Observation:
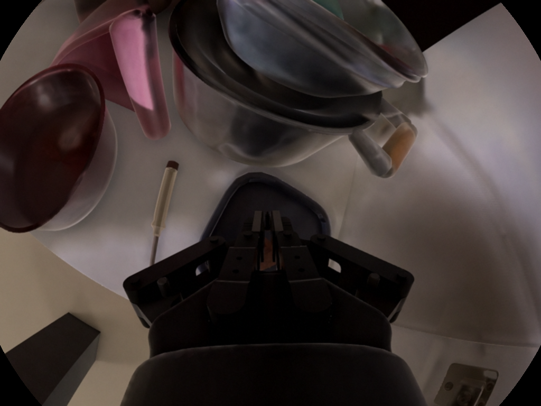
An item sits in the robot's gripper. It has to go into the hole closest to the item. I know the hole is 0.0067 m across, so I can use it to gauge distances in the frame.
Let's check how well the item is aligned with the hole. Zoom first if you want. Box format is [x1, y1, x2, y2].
[210, 200, 310, 300]
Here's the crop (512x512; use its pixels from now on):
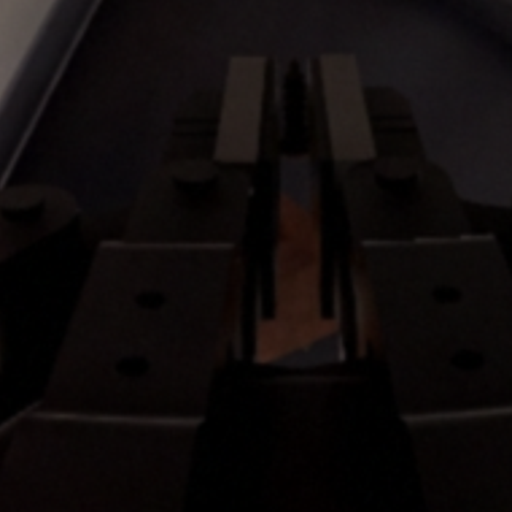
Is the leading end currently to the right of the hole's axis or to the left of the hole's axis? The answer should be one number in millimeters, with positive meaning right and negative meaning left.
3.2
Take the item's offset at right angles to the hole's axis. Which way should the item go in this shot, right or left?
It should go left.
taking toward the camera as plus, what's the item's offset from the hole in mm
+2.7 mm
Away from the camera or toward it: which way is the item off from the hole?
toward
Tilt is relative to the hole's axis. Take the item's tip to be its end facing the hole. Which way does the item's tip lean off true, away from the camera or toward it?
Toward
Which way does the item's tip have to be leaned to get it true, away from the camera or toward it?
Away
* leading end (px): (295, 154)
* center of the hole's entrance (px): (275, 229)
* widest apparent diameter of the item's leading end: 40 px
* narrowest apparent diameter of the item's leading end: 11 px
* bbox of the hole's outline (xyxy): [254, 217, 297, 242]
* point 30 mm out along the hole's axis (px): (273, 60)
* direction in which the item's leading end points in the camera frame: [0.01, 0.99, 0.15]
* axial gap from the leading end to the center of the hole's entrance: 15.7 mm
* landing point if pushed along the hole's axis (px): (295, 239)
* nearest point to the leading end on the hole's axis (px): (274, 145)
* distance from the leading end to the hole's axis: 4.2 mm
